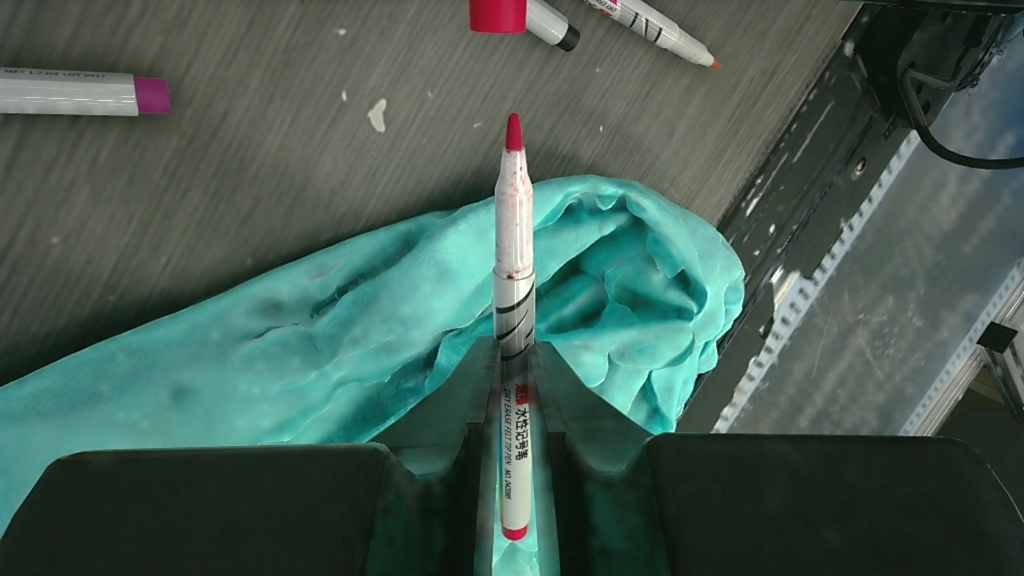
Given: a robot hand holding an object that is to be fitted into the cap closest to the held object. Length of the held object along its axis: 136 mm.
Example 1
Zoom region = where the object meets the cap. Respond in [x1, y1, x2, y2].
[380, 0, 650, 270]
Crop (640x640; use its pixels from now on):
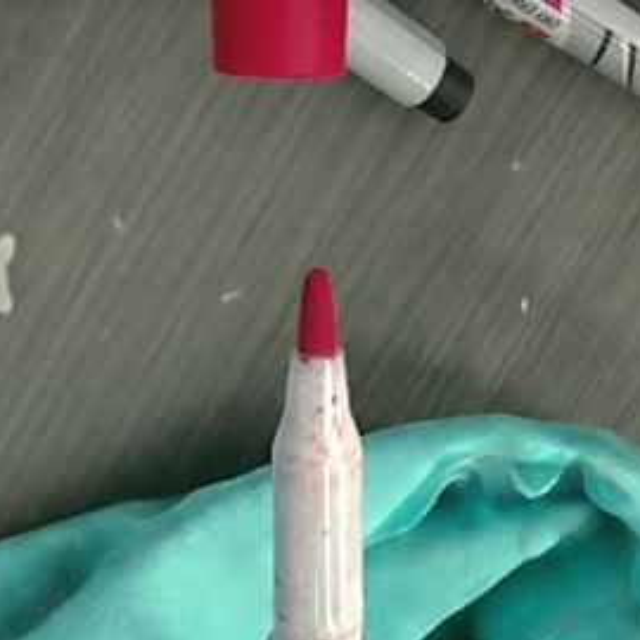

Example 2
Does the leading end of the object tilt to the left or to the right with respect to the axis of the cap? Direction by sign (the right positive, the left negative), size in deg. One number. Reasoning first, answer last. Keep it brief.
Leading end at (316, 267)
30 mm back along its center line: (317, 584)
If it were straight, that would be at (311, 594)
The difference has a component of 6.0 px to the right
At about 10.53 px/mm, that's 6.0 / 10.53 = 0.6 mm
Its back end leans asin(0.6 / 30) = 1° that way, so its leading end points to the left
Final answer: -1

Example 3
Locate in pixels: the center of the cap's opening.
(279, 73)

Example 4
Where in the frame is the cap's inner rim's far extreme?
(279, 68)

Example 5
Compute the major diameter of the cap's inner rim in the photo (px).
112 px

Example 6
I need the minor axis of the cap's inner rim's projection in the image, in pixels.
9 px

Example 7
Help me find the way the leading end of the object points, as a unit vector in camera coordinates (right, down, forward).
[0.00, -0.84, -0.54]

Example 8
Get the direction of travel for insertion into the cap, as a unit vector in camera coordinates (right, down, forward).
[0.02, -0.88, -0.48]

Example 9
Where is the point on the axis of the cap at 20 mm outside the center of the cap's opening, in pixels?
(278, 321)

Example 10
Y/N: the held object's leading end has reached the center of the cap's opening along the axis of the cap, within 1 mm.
no

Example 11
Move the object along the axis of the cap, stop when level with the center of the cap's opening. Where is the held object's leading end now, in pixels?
(320, 78)
